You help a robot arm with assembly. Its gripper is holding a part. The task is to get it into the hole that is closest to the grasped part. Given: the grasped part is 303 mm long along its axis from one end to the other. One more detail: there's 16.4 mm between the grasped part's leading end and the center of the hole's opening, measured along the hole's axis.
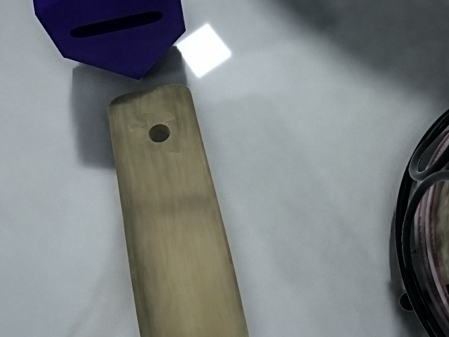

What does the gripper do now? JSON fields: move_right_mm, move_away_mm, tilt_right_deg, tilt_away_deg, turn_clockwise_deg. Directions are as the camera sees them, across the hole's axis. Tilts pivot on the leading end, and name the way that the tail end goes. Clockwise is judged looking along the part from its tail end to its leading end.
{"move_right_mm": -5.2, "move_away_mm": -13.9, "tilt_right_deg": 1, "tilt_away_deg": 15, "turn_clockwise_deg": 0}
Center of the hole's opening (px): [116, 24]
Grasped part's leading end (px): [147, 93]
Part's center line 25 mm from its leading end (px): [160, 159]
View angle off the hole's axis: 56.5°
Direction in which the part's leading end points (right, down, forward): [-0.21, -0.86, 0.46]
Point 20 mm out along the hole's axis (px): [128, 86]
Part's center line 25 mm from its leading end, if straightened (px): [162, 168]
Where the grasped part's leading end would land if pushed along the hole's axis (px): [138, 47]
